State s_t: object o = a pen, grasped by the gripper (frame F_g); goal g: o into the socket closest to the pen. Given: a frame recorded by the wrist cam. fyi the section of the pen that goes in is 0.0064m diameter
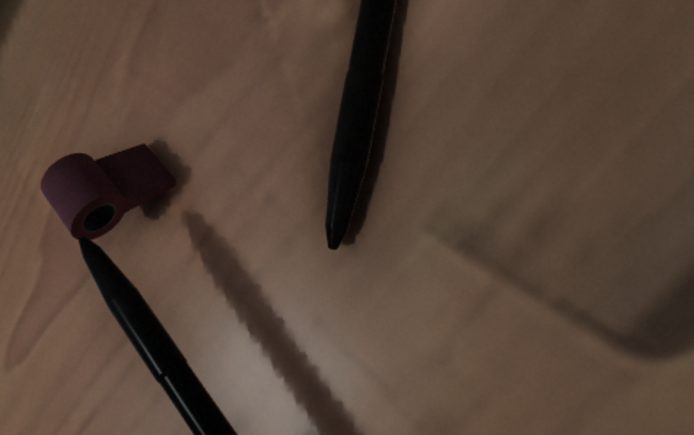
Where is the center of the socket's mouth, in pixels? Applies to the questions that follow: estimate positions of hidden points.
(99, 218)
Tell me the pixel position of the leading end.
(81, 238)
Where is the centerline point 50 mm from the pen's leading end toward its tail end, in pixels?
(195, 403)
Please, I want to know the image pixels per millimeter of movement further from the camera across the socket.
2.0
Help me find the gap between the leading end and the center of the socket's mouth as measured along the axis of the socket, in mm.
4.8 mm
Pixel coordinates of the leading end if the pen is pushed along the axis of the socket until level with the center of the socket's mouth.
(72, 225)
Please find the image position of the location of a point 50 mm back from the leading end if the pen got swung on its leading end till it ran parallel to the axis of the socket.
(194, 400)
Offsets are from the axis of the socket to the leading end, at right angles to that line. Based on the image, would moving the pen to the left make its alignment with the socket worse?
Yes
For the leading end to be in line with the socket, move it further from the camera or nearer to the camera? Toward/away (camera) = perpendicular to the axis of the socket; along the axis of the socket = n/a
Further
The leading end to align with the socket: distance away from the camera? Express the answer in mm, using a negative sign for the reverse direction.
4.3
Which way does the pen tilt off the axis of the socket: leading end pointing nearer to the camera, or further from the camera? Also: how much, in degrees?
Nearer, 5°
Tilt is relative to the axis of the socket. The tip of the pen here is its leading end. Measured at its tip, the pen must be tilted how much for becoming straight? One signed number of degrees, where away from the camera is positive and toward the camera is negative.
+5°
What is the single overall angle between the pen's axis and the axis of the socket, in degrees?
5°
